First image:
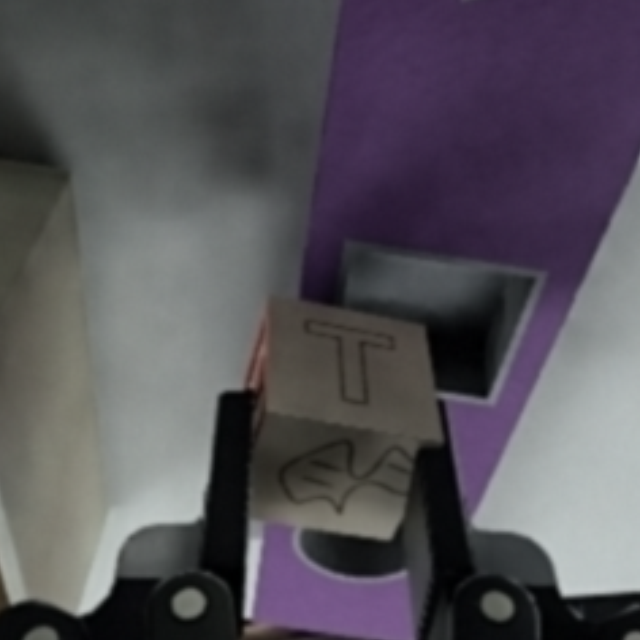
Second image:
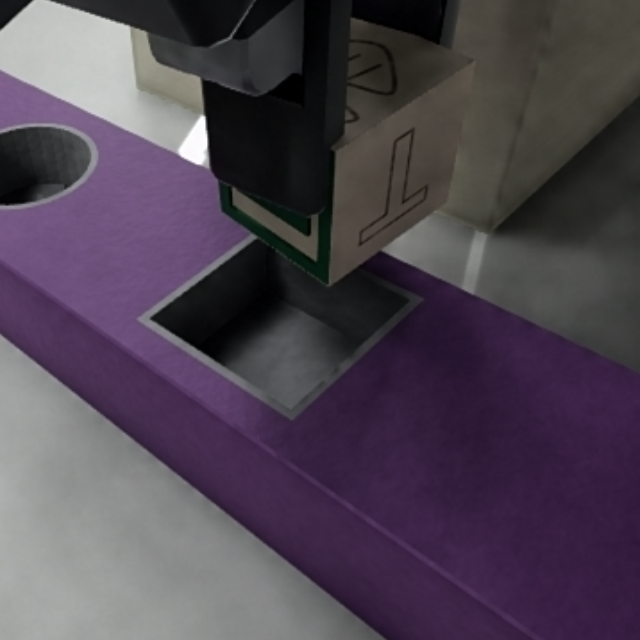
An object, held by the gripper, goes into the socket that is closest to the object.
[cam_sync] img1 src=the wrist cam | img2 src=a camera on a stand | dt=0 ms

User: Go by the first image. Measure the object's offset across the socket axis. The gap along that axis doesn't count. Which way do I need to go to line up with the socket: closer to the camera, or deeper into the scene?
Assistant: Closer to the camera.

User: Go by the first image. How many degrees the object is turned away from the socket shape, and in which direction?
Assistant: 8° clockwise

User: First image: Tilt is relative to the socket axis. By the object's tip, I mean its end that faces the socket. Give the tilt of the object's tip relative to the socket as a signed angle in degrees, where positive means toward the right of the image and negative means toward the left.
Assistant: -6°

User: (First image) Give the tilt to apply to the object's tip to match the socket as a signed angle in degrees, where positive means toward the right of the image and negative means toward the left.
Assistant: +6°

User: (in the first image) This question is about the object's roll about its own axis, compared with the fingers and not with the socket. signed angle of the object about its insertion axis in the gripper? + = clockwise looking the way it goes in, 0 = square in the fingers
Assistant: +12°

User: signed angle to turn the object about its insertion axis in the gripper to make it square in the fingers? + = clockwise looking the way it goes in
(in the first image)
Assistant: -12°

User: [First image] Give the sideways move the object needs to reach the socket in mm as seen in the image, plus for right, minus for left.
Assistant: +19.1 mm

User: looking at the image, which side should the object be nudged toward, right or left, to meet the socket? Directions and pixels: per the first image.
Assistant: right

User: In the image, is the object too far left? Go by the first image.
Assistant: Yes
